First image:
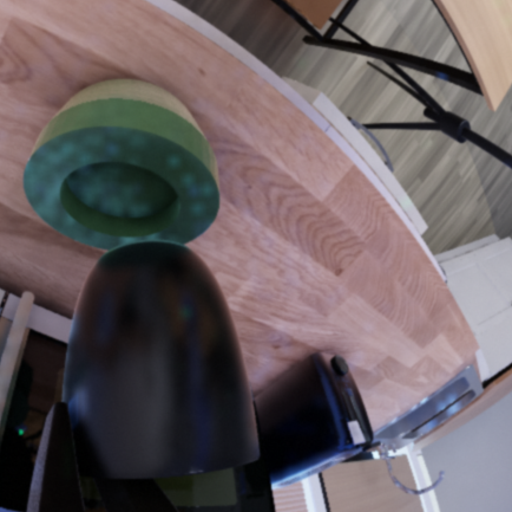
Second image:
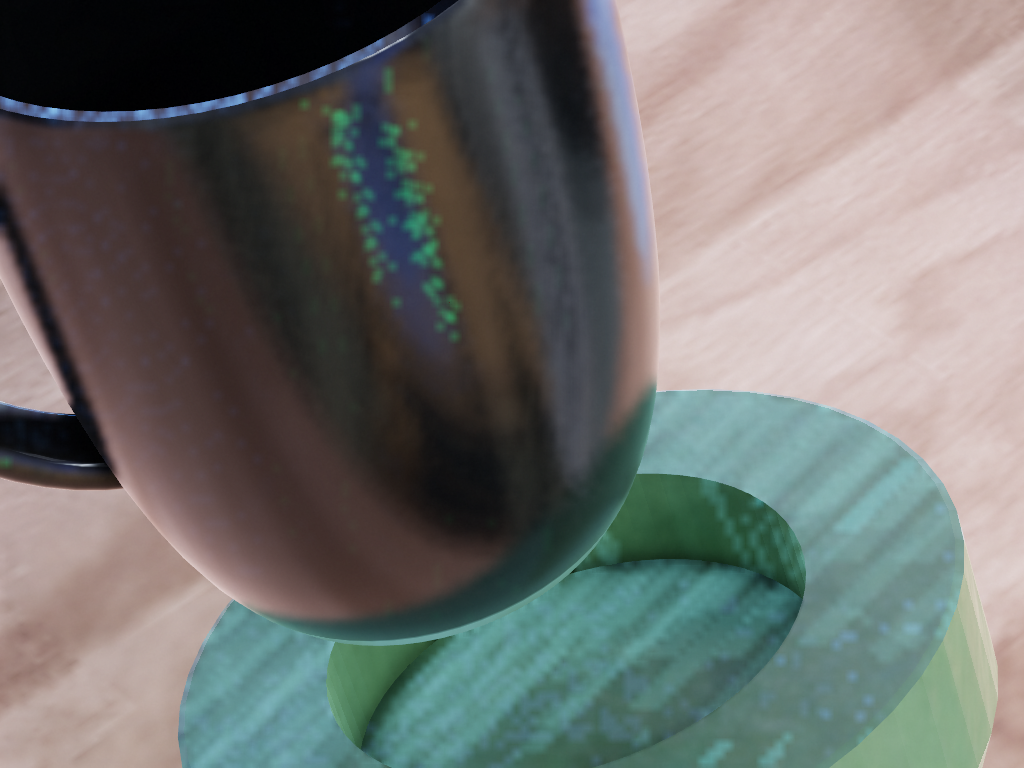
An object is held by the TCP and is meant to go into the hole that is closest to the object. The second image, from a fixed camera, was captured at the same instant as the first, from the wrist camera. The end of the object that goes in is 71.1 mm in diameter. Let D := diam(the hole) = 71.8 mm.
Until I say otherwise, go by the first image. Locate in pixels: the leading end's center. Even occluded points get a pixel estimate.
(147, 270)

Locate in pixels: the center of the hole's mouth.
(119, 204)

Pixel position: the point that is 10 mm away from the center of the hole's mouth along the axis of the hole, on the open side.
(116, 218)

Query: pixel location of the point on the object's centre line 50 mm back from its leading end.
(154, 361)

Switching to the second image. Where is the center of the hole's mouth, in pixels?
(563, 621)

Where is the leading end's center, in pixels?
(425, 494)

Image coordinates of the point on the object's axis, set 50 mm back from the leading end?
(331, 216)

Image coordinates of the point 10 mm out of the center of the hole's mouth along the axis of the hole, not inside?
(545, 566)

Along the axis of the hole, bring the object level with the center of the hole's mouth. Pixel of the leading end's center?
(503, 714)

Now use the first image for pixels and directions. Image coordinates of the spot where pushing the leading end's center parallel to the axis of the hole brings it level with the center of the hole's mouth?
(153, 211)

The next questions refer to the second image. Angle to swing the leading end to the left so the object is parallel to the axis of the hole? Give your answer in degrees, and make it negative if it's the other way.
-1

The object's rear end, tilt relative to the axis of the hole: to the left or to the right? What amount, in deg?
right, 1°

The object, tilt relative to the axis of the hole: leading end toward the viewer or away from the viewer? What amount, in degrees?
away, 10°

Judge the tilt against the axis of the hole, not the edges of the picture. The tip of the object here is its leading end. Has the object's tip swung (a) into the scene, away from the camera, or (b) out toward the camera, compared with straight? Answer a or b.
a

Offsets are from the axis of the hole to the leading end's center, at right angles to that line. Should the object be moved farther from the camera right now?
Yes

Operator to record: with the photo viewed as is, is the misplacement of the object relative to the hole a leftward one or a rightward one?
Leftward

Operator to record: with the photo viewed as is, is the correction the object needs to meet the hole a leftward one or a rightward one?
Rightward

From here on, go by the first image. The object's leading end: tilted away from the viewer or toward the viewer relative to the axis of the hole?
away

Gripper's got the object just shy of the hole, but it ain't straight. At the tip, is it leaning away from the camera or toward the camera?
Away
